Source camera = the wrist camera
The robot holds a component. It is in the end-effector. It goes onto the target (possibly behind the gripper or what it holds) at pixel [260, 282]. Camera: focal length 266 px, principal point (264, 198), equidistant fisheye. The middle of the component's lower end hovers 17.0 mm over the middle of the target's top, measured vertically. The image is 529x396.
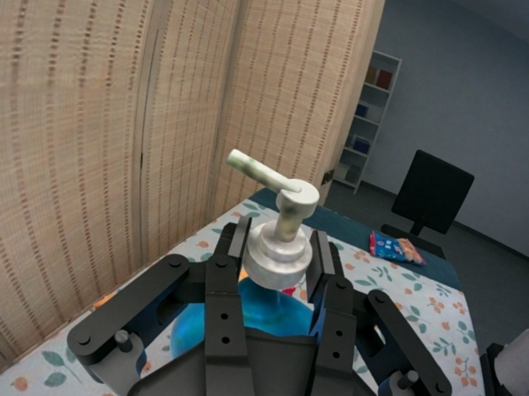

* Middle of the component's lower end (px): (273, 263)
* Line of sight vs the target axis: 46 degrees
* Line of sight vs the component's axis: 40 degrees
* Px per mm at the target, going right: 1.7
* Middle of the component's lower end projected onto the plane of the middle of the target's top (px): (266, 284)
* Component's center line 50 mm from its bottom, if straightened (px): (300, 185)
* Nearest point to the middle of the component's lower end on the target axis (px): (267, 262)

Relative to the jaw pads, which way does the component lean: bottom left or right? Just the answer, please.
Left

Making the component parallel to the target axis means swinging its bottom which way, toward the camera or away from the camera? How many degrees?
Toward, 12 degrees

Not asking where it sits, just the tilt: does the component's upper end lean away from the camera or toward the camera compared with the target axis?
Toward
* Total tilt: 12 degrees
